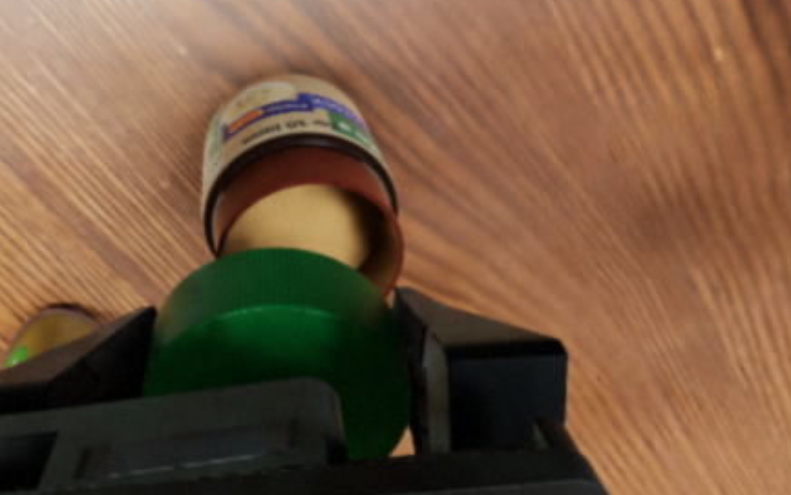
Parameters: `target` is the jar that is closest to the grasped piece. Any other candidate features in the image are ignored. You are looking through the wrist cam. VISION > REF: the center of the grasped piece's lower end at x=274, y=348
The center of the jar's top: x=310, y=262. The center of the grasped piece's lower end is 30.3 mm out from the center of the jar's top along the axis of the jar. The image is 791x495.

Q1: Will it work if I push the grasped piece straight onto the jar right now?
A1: Not yet. Tilt the grasped piece's tail end 4° right, pivoting on its leading end. Shift the grasped piece 14 mm right and 5 mm toward the camera. Then slide it straight on.
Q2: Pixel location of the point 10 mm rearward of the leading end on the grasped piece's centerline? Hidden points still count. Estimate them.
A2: x=275, y=375
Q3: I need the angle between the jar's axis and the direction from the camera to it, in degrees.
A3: 37°
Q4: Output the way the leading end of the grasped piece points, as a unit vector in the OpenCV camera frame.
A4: [0.00, -0.48, 0.88]
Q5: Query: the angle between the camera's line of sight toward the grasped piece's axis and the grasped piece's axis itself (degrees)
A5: 42°
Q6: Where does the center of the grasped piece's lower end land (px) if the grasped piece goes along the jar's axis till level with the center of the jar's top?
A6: x=266, y=281
